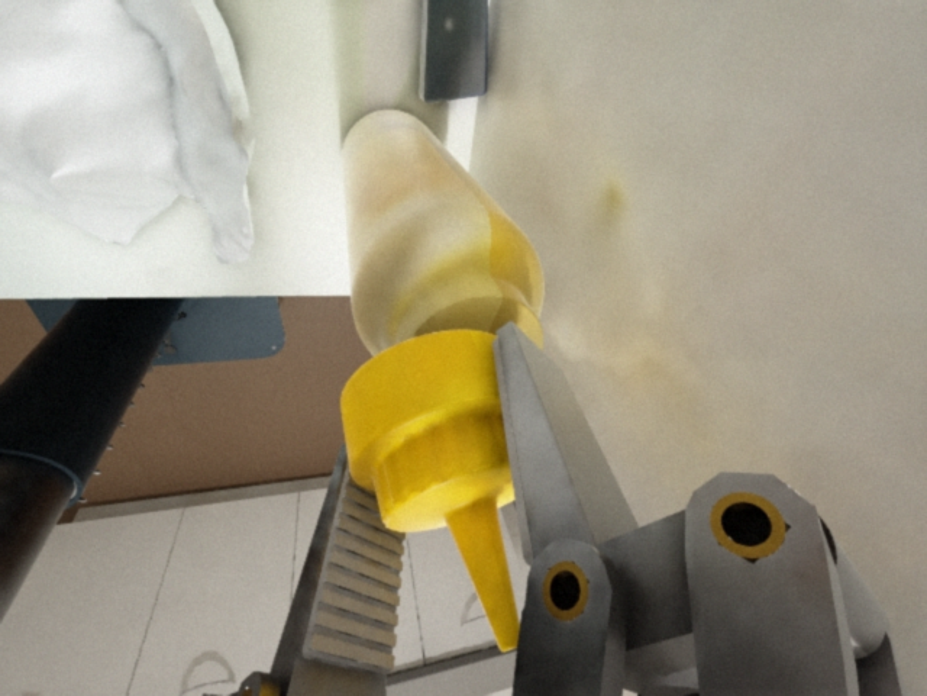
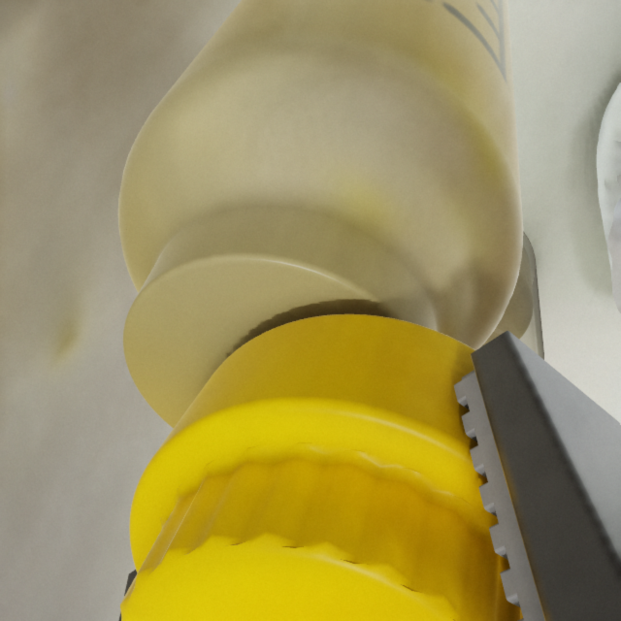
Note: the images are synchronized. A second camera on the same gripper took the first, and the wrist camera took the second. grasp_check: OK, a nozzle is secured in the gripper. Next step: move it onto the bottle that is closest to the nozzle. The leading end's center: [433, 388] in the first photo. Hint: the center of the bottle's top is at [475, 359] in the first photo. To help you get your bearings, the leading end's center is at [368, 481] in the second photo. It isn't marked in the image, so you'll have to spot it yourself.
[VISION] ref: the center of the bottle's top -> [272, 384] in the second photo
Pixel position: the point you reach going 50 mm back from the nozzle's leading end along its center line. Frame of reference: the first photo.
[489, 570]
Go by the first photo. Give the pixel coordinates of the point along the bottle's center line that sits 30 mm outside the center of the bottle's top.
[504, 427]
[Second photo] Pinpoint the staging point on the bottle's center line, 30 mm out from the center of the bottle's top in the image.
[218, 559]
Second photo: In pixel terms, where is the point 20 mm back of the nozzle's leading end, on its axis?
[337, 592]
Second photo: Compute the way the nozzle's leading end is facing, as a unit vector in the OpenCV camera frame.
[0.26, -0.44, 0.86]
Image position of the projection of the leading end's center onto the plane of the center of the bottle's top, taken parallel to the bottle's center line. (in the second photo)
[379, 409]
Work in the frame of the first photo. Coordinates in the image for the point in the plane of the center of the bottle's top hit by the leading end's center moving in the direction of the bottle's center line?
[425, 359]
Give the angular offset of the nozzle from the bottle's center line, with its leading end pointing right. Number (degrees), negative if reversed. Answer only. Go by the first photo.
0
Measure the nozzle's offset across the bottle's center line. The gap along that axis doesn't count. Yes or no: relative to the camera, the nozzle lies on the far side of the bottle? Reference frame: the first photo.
No
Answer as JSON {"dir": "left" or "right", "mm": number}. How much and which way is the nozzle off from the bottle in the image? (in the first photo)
{"dir": "left", "mm": 15.6}
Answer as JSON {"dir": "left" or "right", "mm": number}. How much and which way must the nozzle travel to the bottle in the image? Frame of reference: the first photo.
{"dir": "right", "mm": 15.6}
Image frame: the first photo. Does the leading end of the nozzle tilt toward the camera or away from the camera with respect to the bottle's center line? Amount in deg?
Toward, 15 degrees
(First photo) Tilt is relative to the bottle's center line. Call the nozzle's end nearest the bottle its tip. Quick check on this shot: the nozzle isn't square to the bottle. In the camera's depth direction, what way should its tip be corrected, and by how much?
Away from the camera, 15°
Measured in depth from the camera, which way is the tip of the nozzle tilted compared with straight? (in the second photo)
Away from the camera
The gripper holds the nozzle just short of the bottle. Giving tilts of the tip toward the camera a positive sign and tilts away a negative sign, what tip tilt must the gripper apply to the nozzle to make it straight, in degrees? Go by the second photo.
+13°
